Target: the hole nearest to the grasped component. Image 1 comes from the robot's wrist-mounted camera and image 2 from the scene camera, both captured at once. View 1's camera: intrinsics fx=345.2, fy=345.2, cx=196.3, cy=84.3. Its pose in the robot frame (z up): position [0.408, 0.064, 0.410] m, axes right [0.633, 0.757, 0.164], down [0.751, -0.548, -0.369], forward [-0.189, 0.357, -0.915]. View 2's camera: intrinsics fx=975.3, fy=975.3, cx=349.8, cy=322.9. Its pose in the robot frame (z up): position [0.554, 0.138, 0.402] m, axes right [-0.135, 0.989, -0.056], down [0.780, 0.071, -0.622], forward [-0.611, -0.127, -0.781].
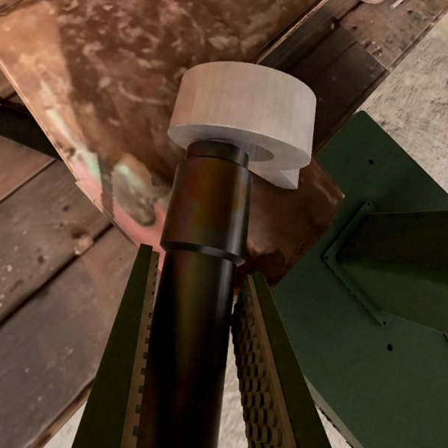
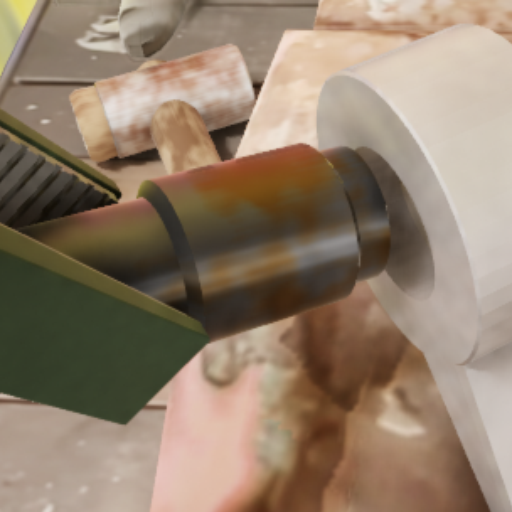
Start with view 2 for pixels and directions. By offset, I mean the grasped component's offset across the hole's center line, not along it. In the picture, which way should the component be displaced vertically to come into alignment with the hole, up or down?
Down
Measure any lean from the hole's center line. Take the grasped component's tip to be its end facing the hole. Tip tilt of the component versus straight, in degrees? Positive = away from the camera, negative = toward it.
+9°
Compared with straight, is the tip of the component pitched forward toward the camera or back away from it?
The tip is pitched back away from the camera.
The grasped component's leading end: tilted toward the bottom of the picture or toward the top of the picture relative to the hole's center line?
Down
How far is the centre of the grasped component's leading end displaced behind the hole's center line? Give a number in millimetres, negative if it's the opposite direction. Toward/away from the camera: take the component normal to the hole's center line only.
+6
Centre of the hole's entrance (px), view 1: (236, 150)
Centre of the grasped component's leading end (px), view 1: (218, 151)
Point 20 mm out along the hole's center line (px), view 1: (228, 194)
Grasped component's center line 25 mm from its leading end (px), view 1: (209, 205)
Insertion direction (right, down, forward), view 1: [0.22, -0.89, 0.40]
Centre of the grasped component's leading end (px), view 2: (362, 210)
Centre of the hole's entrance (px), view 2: (390, 225)
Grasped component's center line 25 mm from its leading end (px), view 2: (256, 240)
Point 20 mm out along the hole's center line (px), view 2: (305, 263)
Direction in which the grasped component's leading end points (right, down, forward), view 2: [0.86, -0.29, 0.41]
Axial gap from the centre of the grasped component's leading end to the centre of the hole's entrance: 2 mm
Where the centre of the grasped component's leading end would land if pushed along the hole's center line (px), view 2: (371, 206)
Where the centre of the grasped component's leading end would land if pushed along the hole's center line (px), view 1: (219, 146)
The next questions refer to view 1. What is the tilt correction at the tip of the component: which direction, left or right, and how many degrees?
Right, 2°
